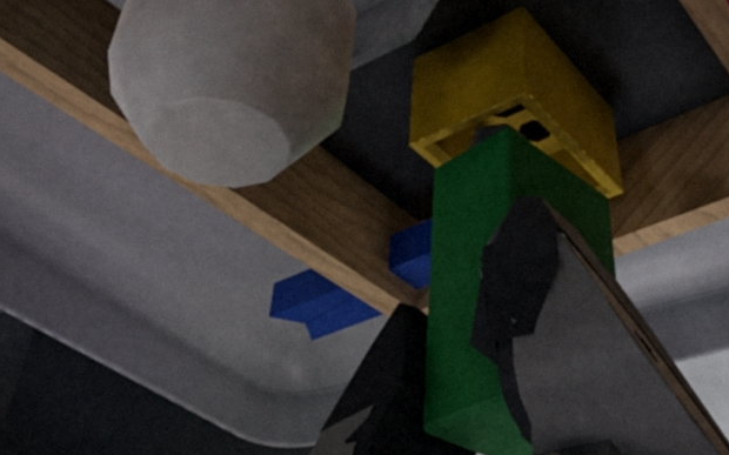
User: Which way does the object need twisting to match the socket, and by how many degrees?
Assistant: Clockwise, 9°

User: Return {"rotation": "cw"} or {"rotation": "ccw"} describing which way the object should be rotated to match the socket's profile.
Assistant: {"rotation": "cw"}

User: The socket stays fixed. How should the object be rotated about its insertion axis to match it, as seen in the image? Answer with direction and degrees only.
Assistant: clockwise 9 degrees

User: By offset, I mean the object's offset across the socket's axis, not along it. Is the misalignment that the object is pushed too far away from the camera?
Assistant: No

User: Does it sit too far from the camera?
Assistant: No.

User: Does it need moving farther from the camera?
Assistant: Yes.
